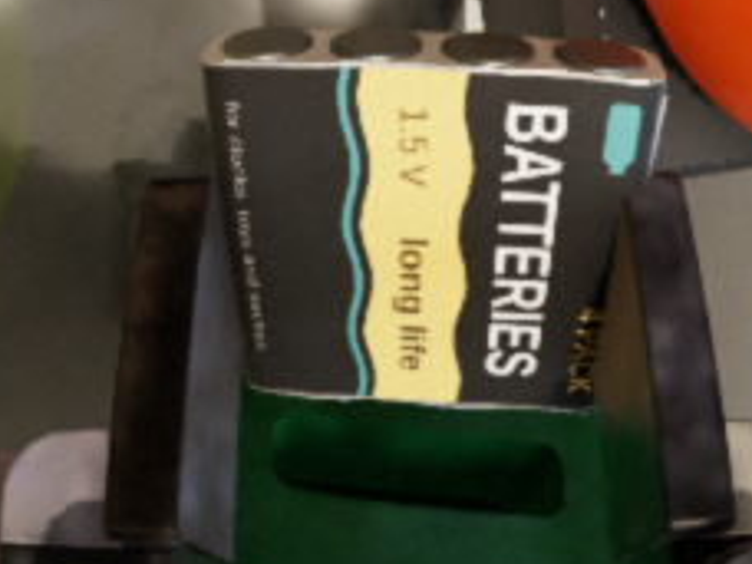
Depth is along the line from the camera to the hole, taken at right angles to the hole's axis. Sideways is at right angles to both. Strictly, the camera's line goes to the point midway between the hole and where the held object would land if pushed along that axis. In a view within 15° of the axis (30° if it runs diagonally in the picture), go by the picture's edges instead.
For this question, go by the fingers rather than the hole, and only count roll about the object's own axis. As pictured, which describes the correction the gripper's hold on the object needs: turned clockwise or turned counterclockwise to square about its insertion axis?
It needs to be turned counterclockwise.

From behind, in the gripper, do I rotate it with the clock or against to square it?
against

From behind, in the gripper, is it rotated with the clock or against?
with

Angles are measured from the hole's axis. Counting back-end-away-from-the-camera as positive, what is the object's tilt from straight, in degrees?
9 degrees

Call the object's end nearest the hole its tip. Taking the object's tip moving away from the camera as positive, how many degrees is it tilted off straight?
-9°

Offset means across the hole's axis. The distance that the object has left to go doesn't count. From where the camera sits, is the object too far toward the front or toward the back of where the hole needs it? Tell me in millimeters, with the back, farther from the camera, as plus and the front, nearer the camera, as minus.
-3.3 mm

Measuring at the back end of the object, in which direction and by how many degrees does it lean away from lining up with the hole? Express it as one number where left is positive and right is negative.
+20°

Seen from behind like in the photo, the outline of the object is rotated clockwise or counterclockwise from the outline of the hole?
clockwise

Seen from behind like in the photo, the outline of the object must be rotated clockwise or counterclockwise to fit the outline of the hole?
counterclockwise

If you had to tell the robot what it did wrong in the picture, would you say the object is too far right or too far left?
I'd say it's too far left.
